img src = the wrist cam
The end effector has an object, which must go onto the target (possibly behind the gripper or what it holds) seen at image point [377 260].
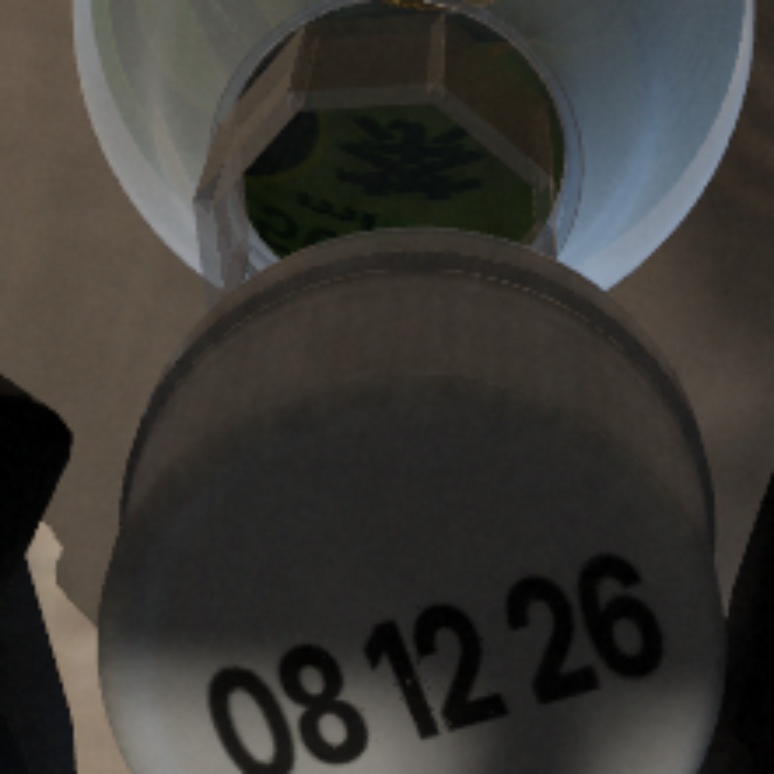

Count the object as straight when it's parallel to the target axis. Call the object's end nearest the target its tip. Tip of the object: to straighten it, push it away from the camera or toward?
Toward
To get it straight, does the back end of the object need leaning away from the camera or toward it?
Away from the camera
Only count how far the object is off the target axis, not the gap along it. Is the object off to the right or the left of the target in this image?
The right
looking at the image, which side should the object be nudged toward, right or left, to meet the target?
left
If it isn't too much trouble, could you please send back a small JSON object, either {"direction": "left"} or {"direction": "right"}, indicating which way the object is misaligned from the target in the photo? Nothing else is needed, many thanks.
{"direction": "right"}
